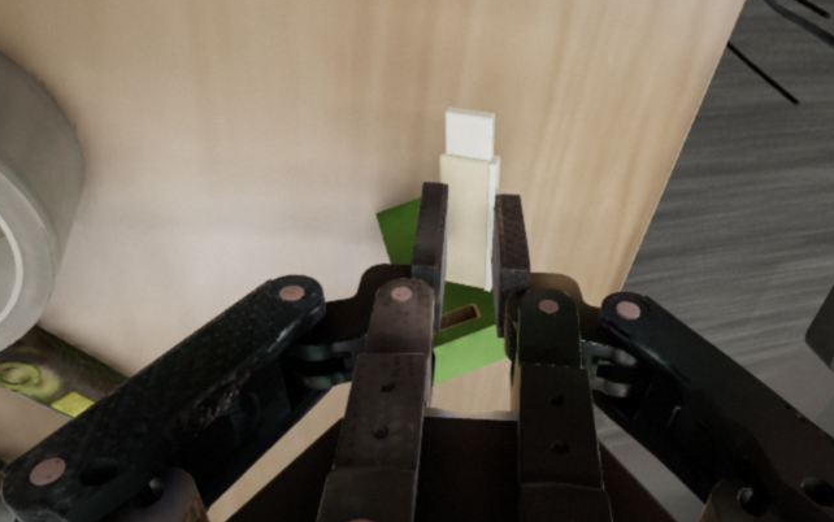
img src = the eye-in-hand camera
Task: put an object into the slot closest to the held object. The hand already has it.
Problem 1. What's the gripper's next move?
Tilt the object's back end 13° to the left and 2° nearer to the camera, pivoting on its leading end. Roll it 32° anticlockwise, as seen from its back end. Move the object 8.5 mm to the left and 4.0 mm further from the camera. Then guide it straight in.

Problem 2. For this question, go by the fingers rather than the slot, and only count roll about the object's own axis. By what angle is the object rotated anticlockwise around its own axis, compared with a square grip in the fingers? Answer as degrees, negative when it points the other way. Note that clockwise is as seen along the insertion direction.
-15

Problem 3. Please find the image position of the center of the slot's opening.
(451, 319)

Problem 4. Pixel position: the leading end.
(467, 281)

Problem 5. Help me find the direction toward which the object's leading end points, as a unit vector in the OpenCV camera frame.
[-0.02, 0.78, 0.62]

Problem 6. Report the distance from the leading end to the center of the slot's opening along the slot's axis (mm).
18.4 mm

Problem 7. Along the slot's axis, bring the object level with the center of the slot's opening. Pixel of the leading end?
(479, 319)

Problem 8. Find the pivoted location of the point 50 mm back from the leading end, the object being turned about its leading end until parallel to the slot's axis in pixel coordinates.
(425, 146)
